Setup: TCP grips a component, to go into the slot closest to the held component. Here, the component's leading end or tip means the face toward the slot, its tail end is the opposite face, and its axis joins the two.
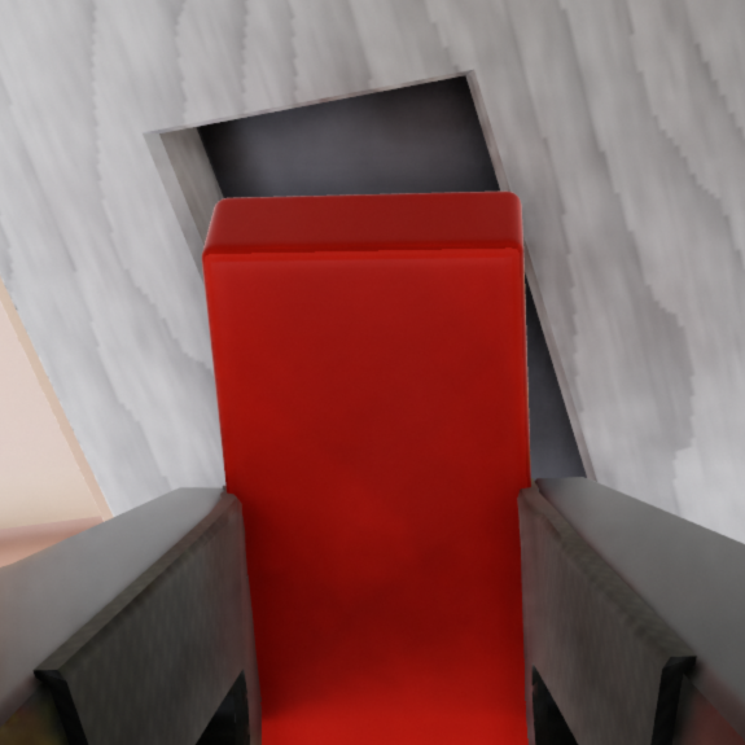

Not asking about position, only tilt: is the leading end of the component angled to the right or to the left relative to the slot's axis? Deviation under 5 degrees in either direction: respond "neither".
neither
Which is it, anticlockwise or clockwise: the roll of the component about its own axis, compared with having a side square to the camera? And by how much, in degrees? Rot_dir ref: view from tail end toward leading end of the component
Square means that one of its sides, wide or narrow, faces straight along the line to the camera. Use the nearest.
anticlockwise, 7 degrees
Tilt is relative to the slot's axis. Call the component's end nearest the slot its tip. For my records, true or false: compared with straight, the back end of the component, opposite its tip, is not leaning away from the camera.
True
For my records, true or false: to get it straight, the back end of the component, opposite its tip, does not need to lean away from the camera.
False
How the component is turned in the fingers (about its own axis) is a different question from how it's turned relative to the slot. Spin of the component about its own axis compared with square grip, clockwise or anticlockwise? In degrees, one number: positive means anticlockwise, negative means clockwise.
0
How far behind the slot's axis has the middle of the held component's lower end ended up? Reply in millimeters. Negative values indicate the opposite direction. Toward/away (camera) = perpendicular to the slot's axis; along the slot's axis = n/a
-0.2
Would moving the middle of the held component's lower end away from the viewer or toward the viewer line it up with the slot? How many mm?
away, 0.2 mm
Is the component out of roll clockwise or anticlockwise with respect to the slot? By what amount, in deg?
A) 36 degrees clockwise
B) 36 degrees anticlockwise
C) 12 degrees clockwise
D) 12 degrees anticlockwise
C
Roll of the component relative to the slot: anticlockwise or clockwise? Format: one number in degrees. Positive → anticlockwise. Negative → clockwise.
-12
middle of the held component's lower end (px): (385, 477)
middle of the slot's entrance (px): (398, 370)
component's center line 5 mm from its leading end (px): (382, 523)
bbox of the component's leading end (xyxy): [214, 185, 538, 730]
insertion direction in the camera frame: [0.15, -0.53, 0.84]
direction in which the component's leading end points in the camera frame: [0.11, -0.40, 0.91]
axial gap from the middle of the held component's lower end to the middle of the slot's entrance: 10.9 mm
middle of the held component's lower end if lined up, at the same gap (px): (386, 479)
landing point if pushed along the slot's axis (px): (397, 368)
